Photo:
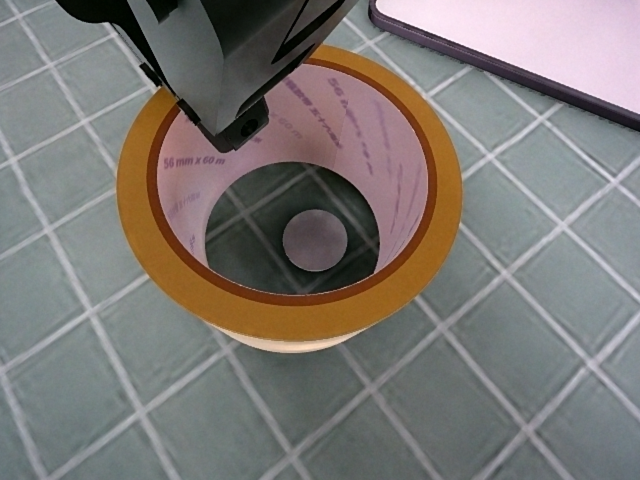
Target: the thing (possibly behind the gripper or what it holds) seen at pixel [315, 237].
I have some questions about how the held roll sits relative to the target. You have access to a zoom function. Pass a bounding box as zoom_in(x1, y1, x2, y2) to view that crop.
zoom_in(90, 60, 460, 430)
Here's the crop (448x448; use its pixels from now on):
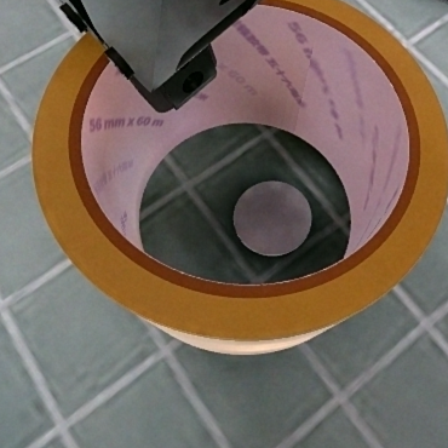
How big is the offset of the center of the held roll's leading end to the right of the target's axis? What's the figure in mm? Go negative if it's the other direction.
-9
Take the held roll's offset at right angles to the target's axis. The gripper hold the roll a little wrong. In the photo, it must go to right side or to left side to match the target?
Right side
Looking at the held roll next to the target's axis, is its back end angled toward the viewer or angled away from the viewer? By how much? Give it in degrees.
away, 1 deg
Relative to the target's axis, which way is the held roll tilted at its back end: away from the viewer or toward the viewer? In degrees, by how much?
away, 1 deg
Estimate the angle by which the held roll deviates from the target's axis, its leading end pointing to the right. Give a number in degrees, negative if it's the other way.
-5
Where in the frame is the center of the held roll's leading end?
[247, 212]
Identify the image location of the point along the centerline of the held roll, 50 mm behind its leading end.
[250, 134]
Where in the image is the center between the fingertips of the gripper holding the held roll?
[152, 47]
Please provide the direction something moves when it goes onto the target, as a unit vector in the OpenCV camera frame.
[-0.01, 0.33, 0.94]
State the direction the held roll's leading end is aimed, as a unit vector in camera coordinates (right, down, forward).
[-0.09, 0.36, 0.93]
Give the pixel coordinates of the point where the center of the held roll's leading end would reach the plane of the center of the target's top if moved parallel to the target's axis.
[248, 217]
